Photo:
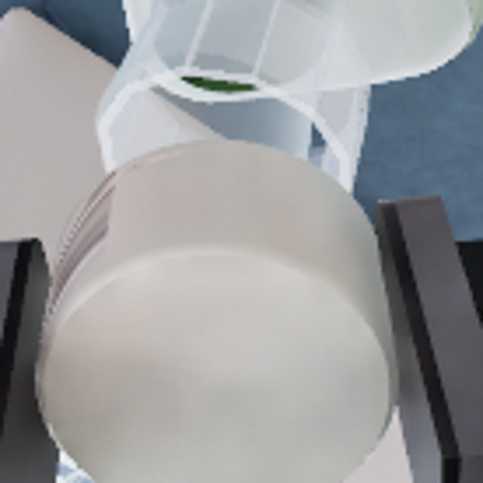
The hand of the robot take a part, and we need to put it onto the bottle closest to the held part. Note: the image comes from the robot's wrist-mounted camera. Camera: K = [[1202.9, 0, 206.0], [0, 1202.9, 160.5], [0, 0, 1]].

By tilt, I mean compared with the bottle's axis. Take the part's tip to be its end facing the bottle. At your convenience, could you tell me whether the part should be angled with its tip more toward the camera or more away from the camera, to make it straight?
Toward
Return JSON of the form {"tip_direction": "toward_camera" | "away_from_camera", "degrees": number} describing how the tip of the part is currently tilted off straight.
{"tip_direction": "away_from_camera", "degrees": 19}
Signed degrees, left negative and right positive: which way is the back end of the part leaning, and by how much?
+9°
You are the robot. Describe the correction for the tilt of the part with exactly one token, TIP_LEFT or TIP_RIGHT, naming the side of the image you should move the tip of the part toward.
TIP_RIGHT
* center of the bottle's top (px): [222, 165]
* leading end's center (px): [218, 283]
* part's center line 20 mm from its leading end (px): [216, 397]
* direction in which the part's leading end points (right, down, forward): [0.02, -0.50, 0.87]
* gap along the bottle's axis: 16.6 mm
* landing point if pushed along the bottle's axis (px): [248, 180]
